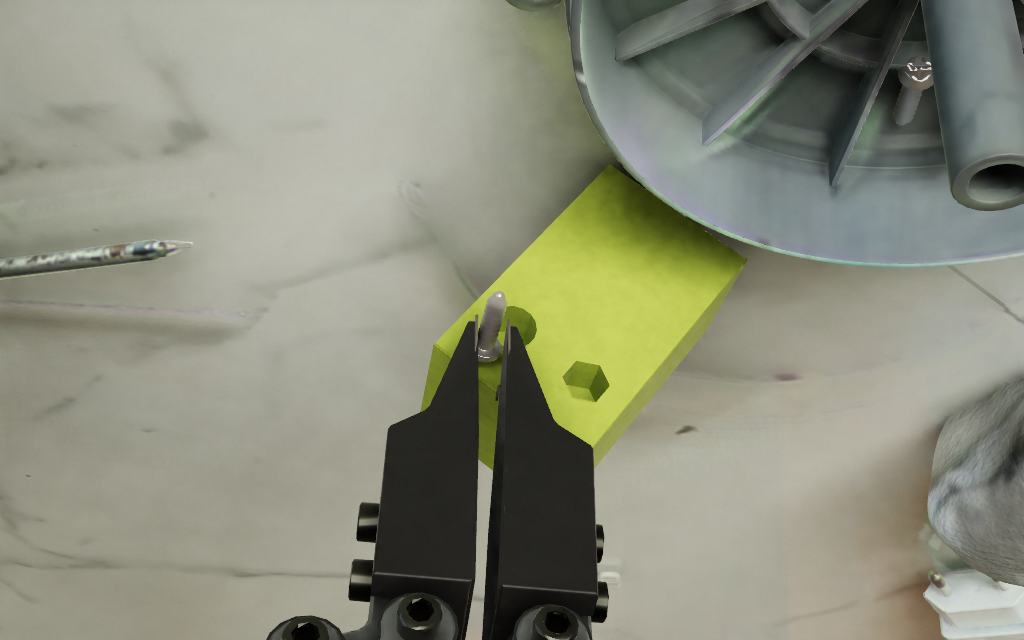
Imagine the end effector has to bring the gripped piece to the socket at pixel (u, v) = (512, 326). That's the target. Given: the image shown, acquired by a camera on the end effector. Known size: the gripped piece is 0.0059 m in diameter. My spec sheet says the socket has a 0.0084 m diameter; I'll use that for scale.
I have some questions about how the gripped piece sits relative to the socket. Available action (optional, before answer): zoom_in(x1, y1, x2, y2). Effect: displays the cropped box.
zoom_in(380, 200, 600, 420)
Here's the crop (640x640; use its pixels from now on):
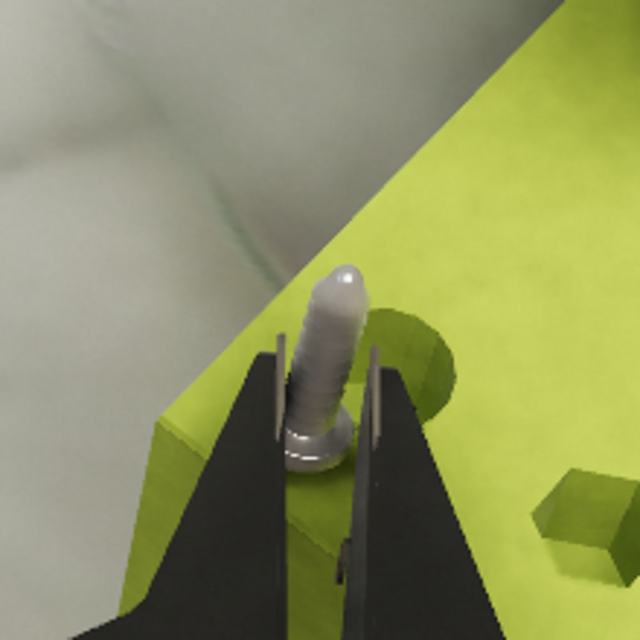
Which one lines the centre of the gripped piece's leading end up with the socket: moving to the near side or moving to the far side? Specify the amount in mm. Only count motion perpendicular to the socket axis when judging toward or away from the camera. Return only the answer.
7.8 mm to the far side
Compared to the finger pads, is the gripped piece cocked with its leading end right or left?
left
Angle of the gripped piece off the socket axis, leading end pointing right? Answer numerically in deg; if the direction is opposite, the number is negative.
-1
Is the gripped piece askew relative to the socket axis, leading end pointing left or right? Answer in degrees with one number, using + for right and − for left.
-1
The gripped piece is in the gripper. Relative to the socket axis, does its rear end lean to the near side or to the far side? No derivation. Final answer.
far side
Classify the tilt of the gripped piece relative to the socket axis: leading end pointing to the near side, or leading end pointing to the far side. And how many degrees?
13 deg to the near side
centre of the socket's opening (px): (386, 368)
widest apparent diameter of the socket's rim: 142 px
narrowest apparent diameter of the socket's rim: 120 px
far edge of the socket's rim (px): (403, 310)
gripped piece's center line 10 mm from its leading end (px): (332, 328)
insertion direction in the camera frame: [-0.15, 0.50, 0.85]
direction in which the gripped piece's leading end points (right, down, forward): [-0.21, 0.68, 0.70]
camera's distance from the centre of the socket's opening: 20.6 cm
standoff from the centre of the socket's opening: 1.8 mm
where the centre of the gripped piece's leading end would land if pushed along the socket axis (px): (293, 459)
